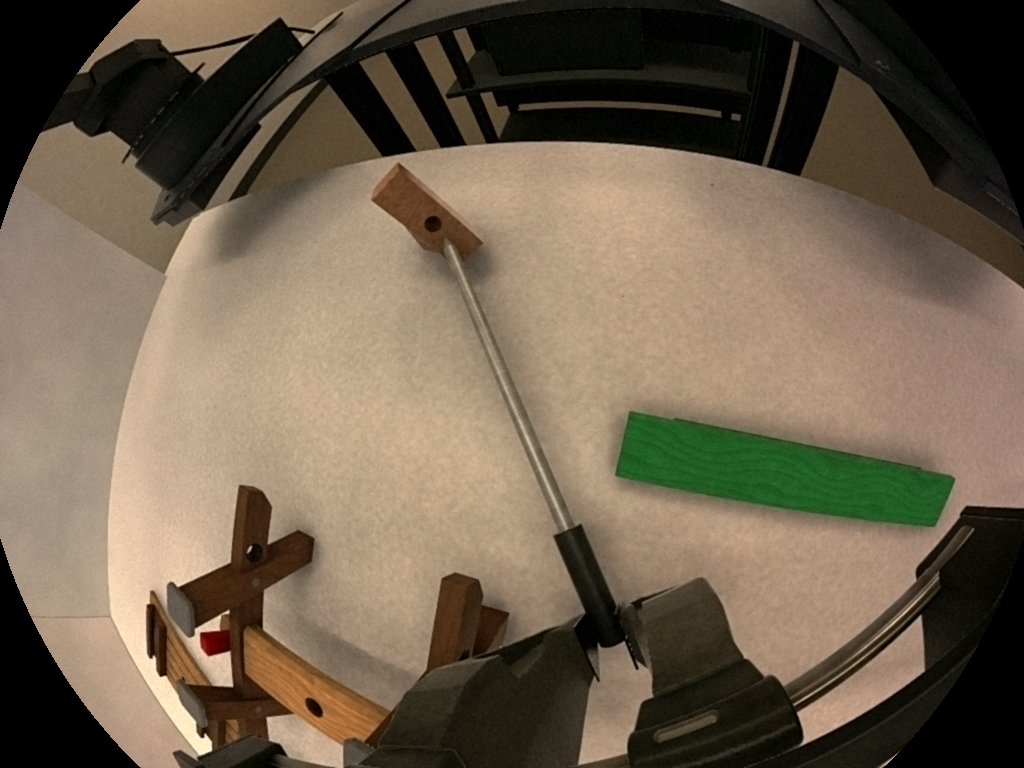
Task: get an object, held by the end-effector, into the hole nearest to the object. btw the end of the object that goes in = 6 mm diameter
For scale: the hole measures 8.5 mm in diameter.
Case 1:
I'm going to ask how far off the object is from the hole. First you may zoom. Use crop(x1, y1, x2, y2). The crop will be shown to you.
crop(400, 190, 500, 290)
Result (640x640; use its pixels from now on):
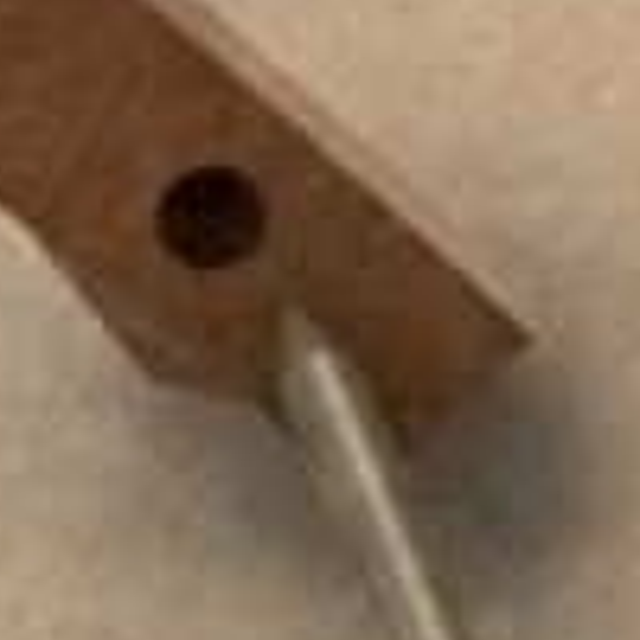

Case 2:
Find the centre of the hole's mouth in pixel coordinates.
(211, 218)

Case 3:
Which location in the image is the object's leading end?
(294, 318)

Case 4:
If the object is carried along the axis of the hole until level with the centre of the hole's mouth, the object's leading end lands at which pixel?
(290, 309)

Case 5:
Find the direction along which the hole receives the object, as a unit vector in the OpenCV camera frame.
[-0.28, -0.66, 0.70]

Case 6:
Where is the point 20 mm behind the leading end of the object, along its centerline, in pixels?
(370, 502)

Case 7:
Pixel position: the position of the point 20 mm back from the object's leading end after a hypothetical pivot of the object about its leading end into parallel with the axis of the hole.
(333, 415)

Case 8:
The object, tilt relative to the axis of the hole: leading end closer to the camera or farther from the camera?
Closer

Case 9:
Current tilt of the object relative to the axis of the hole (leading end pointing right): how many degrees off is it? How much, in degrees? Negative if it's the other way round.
-1

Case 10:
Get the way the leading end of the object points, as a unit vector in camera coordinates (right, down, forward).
[-0.37, -0.87, 0.34]

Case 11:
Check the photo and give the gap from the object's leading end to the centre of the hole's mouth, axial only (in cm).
0.23

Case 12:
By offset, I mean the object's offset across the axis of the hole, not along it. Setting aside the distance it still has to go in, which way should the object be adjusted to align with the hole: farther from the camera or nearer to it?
Nearer

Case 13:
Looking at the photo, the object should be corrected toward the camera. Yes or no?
Yes
